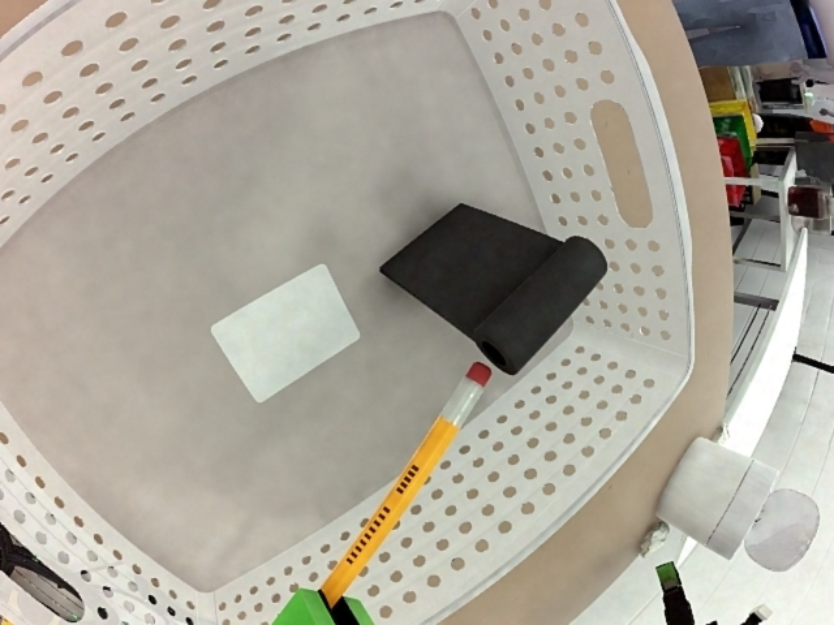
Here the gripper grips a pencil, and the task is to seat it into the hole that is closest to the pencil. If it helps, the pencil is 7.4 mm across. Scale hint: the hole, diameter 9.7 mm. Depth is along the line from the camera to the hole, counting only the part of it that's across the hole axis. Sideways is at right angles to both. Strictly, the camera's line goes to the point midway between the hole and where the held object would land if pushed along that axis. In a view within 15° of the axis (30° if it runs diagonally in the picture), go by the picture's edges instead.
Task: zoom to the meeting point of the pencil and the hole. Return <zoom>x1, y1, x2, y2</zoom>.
<zoom>380, 310, 540, 470</zoom>
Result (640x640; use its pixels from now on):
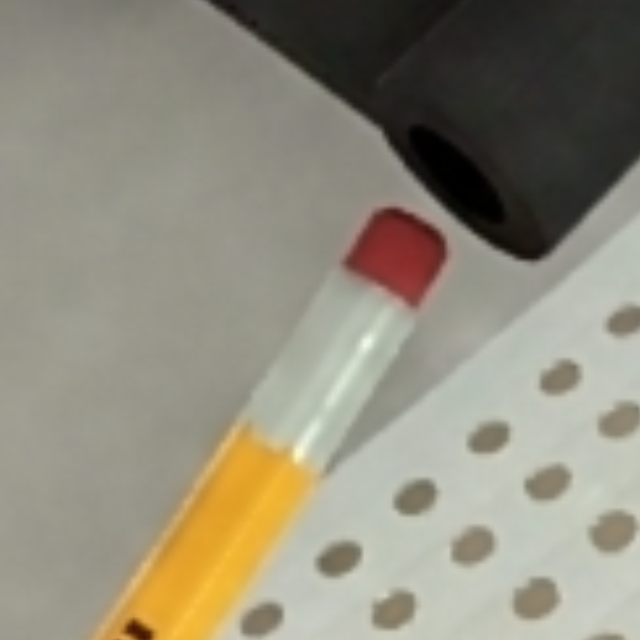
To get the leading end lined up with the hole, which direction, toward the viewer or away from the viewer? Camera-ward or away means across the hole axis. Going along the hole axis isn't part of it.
toward
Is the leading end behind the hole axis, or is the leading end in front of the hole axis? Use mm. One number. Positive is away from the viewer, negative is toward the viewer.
4.9
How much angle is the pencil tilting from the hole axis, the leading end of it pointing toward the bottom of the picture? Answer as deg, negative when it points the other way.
-14.5
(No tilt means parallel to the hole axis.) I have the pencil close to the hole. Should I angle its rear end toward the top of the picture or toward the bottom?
Top
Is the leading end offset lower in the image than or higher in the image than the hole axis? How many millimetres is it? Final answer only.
0.6 mm lower
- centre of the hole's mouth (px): [456, 175]
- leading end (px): [417, 223]
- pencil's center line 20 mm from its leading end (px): [276, 451]
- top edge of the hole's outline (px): [409, 127]
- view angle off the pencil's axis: 79.5 degrees
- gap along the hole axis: 3.3 mm
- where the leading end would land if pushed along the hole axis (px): [448, 193]
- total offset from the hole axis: 4.9 mm
